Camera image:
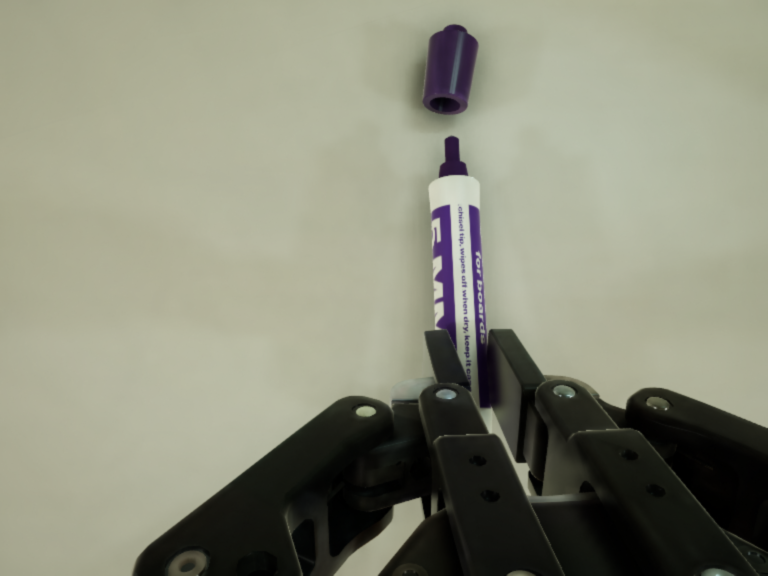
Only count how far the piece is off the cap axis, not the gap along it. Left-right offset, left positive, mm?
-3.8 mm
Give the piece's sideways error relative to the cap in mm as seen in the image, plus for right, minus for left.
+3.8 mm
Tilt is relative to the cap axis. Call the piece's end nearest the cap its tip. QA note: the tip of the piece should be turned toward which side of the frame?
Right
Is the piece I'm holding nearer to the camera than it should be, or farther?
It's nearer than it should be.
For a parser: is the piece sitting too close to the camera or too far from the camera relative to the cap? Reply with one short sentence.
It is too close to the camera.
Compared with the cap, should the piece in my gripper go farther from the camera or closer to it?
It should go farther from the camera.
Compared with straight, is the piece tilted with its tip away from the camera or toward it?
It's tilted with its tip away from the camera.
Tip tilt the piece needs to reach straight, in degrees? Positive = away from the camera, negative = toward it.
-6°
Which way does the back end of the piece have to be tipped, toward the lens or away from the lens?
Away from the lens
